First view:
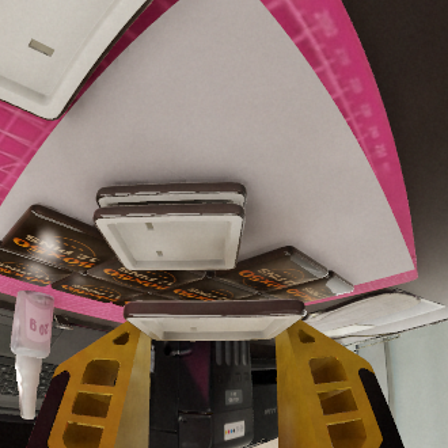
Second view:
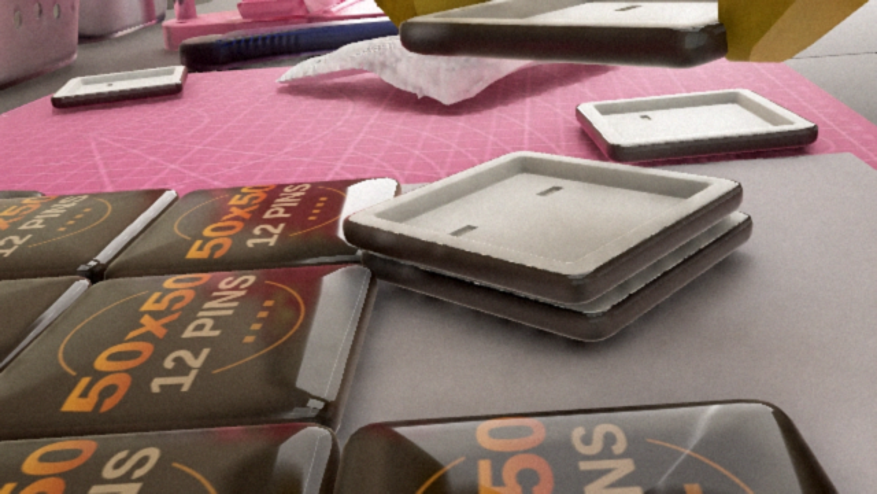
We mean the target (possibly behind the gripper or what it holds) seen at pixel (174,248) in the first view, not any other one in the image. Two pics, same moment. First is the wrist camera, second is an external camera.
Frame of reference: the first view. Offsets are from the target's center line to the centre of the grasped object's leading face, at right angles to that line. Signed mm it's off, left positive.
-14 mm
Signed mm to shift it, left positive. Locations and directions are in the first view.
14 mm
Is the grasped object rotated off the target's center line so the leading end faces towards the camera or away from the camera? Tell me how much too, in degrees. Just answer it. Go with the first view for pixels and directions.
0°
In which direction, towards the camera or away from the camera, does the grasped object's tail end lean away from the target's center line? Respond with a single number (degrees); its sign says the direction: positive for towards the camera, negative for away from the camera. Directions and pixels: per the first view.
0
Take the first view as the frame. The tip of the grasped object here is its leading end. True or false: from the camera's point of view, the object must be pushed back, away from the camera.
True
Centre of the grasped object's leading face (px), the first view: [213, 313]
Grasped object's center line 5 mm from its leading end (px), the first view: [214, 328]
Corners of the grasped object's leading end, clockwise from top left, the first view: [128, 295], [300, 293], [270, 323], [156, 325]
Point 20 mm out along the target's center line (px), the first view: [172, 299]
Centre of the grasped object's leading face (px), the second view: [627, 41]
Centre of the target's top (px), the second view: [541, 199]
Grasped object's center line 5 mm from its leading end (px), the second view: [626, 7]
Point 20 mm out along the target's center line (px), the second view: [536, 80]
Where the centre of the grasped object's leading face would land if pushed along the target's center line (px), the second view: [629, 205]
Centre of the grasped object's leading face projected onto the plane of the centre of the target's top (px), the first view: [212, 243]
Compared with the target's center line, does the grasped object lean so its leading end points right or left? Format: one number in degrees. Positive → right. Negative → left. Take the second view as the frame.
0
